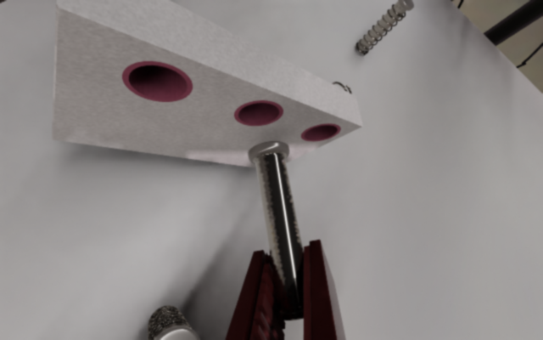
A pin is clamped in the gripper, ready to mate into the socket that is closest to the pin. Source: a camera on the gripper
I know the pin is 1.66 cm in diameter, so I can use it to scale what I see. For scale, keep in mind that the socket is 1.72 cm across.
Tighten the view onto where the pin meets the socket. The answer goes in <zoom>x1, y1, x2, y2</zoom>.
<zoom>80, 10, 410, 340</zoom>
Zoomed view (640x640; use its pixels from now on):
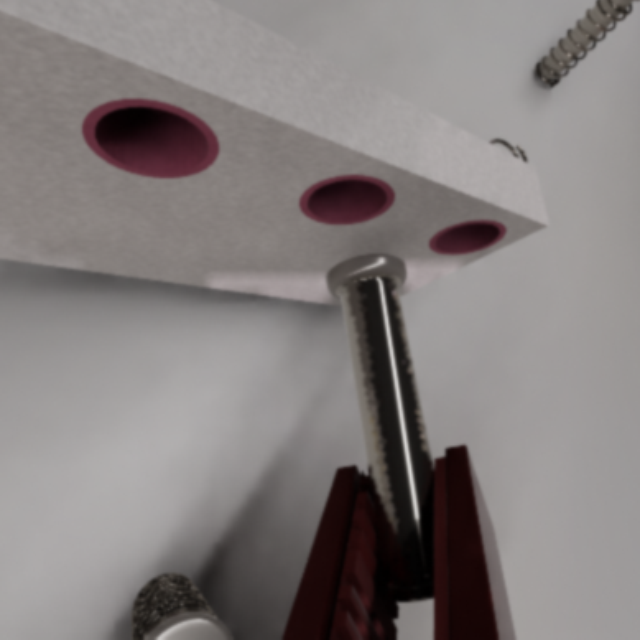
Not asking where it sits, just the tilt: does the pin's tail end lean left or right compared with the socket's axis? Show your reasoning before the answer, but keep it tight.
Leading end at (365, 270)
50 mm back along its center line: (412, 531)
If it were straight, that would be at (396, 533)
The difference has a component of 16.0 px right
At about 5.69 px/mm, that's 16.0 / 5.69 = 2.8 mm
Its tail end leans asin(2.8 / 50) = 3° that way, so its leading end points left
Answer: Right
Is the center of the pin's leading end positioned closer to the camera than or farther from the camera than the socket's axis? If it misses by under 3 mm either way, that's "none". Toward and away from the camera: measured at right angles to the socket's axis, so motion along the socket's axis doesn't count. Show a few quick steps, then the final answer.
Leading end at (365, 270), socket at (347, 202)
Gap along the axis ≈ 16.2 mm
Pushed straight in, it lands at (357, 200)
Its miss has a component of 0.4 px closer to the camera
Scale that way ≈ 2.36 px/mm
Offset = 0.4 / 2.36 = 0.2 mm
Answer: none
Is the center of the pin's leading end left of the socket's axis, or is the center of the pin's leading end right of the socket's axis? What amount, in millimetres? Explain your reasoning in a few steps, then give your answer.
Leading end at (365, 270), socket at (347, 202)
Gap along the axis ≈ 16.2 mm
Pushed straight in, it lands at (357, 200)
Its miss has a component of 9.8 px right
Scale that way ≈ 4.63 px/mm
Offset = 9.8 / 4.63 = 2.1 mm
Answer: 2.1 mm right
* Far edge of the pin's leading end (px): (366, 284)
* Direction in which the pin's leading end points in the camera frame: [-0.17, -0.94, 0.31]
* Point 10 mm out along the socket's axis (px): (352, 244)
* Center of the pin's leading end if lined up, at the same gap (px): (355, 271)
